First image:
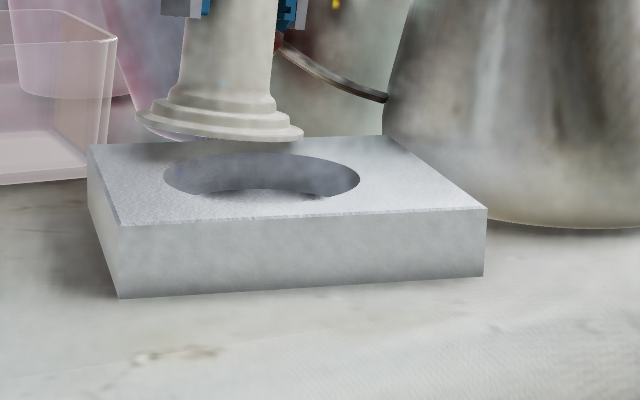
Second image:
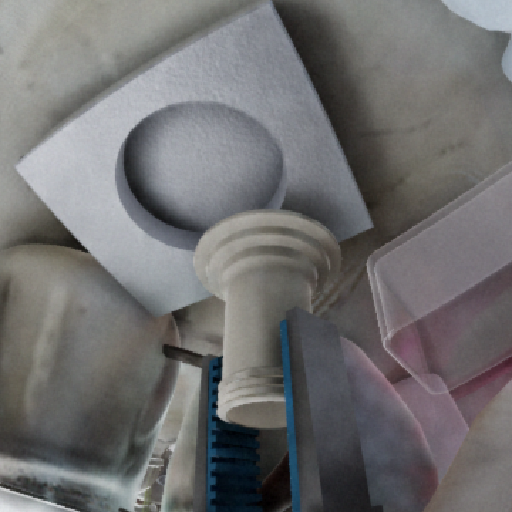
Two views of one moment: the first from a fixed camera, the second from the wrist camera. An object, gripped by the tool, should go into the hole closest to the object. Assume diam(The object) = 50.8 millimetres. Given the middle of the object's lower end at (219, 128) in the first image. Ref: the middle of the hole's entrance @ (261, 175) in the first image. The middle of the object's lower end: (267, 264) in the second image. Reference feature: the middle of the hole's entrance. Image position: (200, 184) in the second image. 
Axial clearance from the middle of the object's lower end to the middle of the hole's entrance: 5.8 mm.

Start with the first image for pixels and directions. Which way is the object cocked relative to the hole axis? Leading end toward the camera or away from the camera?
Toward
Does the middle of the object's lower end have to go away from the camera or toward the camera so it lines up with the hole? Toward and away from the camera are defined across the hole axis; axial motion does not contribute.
Toward
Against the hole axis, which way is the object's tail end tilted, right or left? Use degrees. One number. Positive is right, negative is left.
6
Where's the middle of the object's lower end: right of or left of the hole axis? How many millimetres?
Left, 12.4 mm
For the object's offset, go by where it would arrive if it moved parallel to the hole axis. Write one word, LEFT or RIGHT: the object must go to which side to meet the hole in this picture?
RIGHT
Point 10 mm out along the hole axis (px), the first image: (262, 140)
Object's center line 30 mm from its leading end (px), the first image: (230, 28)
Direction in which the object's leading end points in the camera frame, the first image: [-0.12, 0.98, 0.16]
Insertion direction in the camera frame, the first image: [-0.03, 0.96, 0.27]
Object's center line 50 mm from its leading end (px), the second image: (270, 402)
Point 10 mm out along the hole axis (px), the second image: (198, 201)
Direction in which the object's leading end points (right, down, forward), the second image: [-0.01, -0.69, 0.73]
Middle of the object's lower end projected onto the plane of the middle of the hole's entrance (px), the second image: (266, 253)
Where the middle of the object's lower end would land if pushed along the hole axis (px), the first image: (219, 146)
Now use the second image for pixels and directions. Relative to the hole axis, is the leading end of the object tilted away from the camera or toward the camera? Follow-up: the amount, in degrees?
Toward, 7 degrees
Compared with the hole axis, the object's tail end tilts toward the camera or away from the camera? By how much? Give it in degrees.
Away, 7 degrees
